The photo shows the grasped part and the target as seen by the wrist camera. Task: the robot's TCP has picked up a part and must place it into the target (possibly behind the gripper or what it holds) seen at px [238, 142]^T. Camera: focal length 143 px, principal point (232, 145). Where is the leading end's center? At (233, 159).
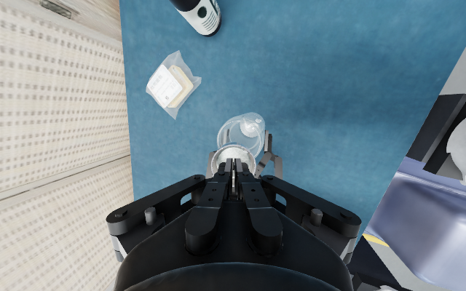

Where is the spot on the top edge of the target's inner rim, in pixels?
(238, 121)

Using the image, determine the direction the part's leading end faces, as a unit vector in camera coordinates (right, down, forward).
[0.01, -0.25, 0.97]

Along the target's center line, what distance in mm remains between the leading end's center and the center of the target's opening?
Can't tell exactly from this far: probably 5 to 25 mm. A closer look would settle it.

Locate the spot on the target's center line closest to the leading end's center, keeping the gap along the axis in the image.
(236, 145)

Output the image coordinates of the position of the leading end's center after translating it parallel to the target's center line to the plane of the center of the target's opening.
(235, 156)

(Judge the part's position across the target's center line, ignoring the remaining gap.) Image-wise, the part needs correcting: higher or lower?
Higher

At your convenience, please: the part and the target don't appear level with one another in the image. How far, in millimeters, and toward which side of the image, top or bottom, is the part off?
Toward the bottom, 19.5 mm

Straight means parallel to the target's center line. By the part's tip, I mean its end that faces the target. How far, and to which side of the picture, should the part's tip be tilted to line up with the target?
12° to the right

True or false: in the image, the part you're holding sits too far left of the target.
True
